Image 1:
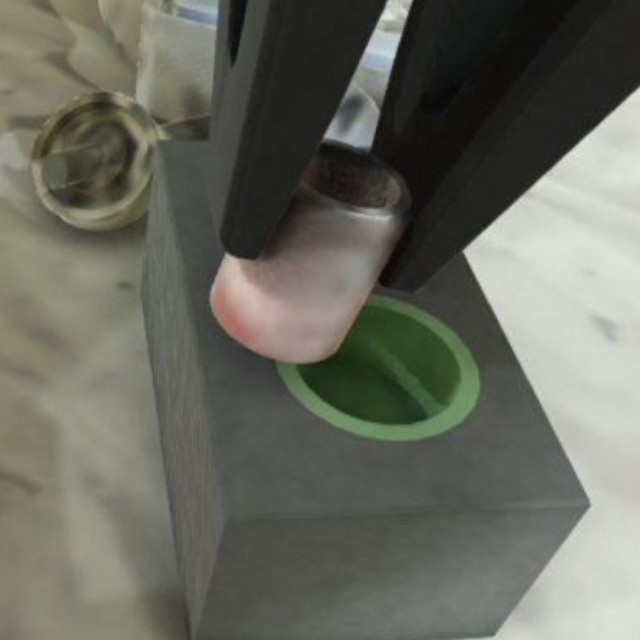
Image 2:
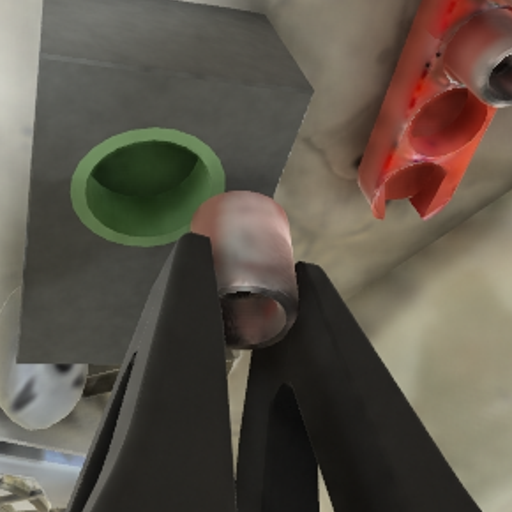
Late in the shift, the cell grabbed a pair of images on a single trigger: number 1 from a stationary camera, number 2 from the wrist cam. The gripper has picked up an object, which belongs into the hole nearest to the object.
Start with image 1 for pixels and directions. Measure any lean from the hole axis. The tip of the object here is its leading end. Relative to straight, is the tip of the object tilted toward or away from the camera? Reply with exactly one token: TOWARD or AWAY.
TOWARD

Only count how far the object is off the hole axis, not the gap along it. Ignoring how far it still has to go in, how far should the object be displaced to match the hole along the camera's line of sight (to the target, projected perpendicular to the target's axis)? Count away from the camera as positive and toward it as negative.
+5 mm

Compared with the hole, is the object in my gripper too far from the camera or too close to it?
It's too close to the camera.

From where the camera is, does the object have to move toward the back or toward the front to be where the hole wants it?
back

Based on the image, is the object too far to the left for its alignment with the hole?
Yes

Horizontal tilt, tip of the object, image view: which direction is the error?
Left

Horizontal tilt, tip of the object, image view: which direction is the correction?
Right

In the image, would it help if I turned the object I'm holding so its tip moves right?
Yes
